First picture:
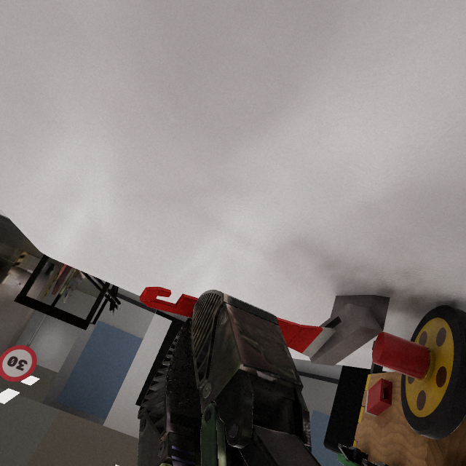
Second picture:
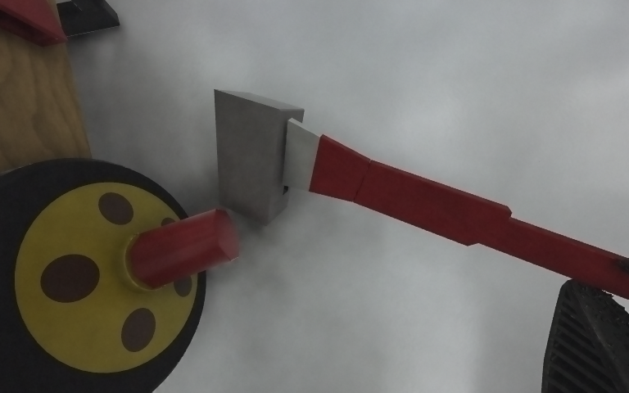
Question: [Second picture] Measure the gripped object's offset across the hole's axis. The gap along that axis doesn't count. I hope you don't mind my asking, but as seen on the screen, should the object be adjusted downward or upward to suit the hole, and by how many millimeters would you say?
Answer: Downward, 2.9 mm

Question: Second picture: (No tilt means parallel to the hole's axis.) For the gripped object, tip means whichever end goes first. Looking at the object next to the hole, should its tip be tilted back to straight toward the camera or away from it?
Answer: Its tip should be tilted back away from the camera.

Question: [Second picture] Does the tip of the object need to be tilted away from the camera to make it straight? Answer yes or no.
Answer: yes

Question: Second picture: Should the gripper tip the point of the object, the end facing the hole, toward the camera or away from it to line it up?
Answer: Away from it

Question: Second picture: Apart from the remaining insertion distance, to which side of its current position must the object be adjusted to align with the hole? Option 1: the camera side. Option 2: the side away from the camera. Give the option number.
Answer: 2

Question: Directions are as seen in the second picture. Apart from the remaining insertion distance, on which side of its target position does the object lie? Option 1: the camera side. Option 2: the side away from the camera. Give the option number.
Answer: 1

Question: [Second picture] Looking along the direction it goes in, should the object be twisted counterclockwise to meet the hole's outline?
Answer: No.

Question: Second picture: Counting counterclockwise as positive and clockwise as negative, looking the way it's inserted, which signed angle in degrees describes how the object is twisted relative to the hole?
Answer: 11°

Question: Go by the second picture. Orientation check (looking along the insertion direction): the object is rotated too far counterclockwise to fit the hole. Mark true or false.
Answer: True
